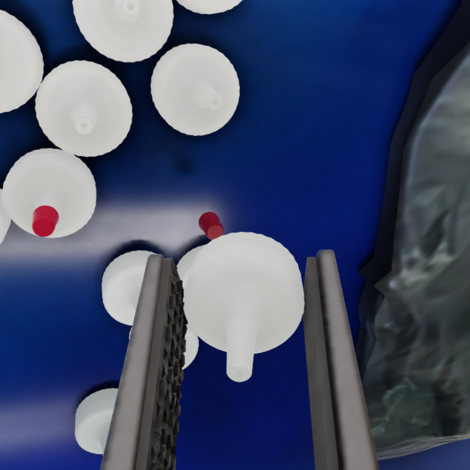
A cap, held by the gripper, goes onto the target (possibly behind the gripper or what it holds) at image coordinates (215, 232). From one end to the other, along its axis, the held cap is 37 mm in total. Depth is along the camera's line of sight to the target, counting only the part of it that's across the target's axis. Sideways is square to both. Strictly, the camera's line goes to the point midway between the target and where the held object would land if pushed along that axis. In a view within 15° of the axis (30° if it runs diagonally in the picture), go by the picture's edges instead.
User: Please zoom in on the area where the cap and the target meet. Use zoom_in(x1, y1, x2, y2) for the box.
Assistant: zoom_in(170, 190, 330, 350)
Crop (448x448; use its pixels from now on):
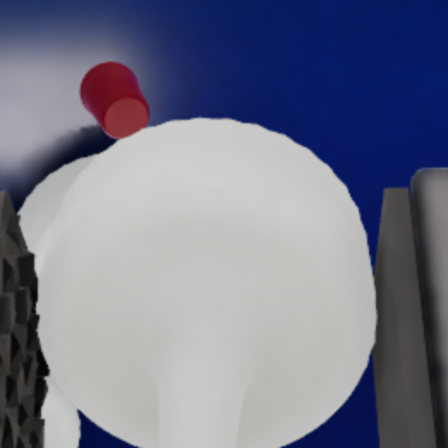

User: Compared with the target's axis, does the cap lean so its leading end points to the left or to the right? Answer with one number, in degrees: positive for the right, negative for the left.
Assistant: 17

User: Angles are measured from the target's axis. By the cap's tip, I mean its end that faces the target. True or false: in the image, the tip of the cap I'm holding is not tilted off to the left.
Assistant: True

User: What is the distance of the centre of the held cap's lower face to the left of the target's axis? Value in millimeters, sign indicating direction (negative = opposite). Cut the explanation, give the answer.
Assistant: 0.2

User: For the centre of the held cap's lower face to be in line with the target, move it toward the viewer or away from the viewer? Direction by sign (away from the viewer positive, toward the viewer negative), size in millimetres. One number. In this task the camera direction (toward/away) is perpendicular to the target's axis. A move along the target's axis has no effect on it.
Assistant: 0.4
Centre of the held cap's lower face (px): (208, 258)
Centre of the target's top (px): (126, 118)
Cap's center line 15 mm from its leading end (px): (203, 343)
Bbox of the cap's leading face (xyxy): [52, 116, 366, 384]
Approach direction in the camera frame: [-0.29, -0.41, 0.86]
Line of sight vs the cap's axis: 32 degrees
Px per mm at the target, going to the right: 7.6
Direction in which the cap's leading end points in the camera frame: [0.05, -0.43, 0.90]
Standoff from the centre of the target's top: 36.5 mm
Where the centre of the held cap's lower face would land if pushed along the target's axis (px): (123, 116)
